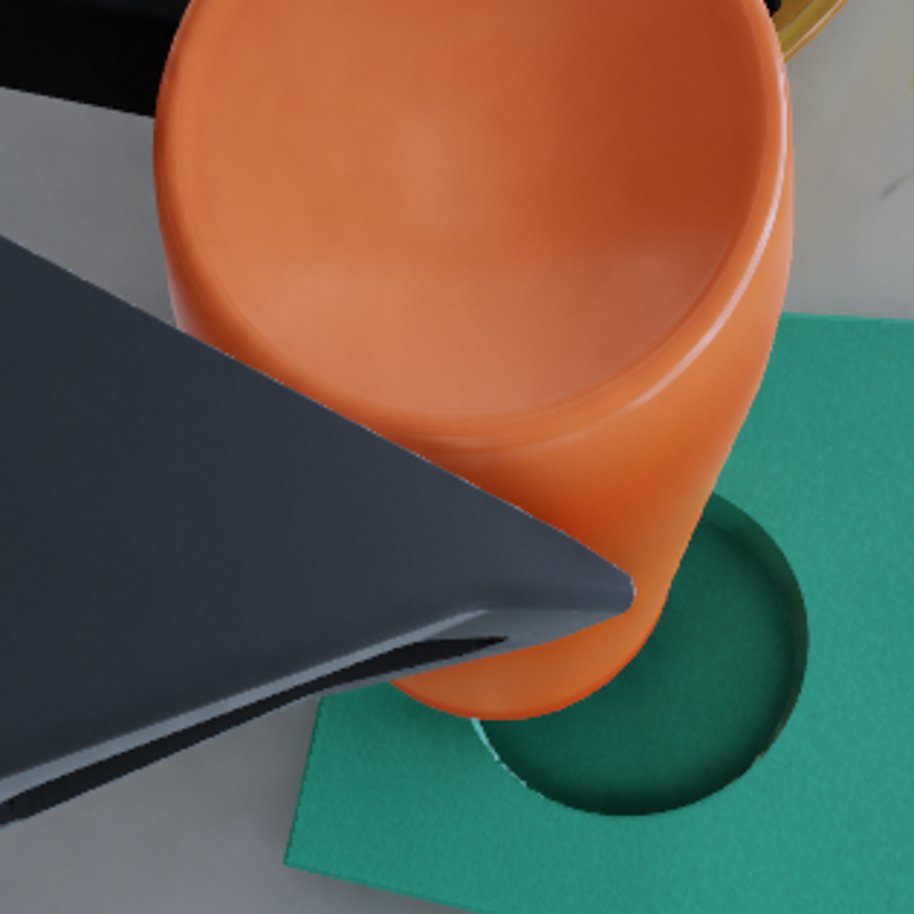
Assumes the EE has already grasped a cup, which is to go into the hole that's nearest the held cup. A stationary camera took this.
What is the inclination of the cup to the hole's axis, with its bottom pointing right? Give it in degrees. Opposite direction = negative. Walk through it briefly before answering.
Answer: Bottom at (498, 548)
50 mm back along its center line: (487, 407)
If it were straight, that would be at (428, 385)
The difference has a component of 52.0 px right
At about 7.79 px/mm, that's 52.0 / 7.79 = 6.7 mm
Its upper end leans asin(6.7 / 50) = 8° that way, so its bottom points left
Final answer: -8
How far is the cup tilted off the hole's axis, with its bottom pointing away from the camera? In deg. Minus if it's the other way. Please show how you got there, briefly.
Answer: If it were straight, the cup would be seen about 26° from end-on
It's seen about 20° from end-on
Its upper end leans 26 - 20 = 6° closer to the camera, so its bottom points farther from the camera
Final answer: 6
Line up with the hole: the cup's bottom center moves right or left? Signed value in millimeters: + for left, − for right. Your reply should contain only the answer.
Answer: -19.5
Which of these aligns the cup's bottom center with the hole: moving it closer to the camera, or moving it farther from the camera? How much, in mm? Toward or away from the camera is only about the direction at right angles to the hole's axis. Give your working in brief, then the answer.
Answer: Bottom at (498, 548), hole at (624, 644)
Gap along the axis ≈ 8.0 mm
Pushed straight in, it lands at (505, 563)
Its miss has a component of 111.0 px farther from the camera
Scale that way ≈ 4.61 px/mm
Offset = 111.0 / 4.61 = 24.1 mm
Final answer: Closer, 24.1 mm
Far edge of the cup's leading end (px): (458, 381)
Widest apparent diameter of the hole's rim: 355 px
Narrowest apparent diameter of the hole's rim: 334 px
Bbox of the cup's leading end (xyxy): [327, 375, 673, 720]
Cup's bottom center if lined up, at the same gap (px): (624, 632)
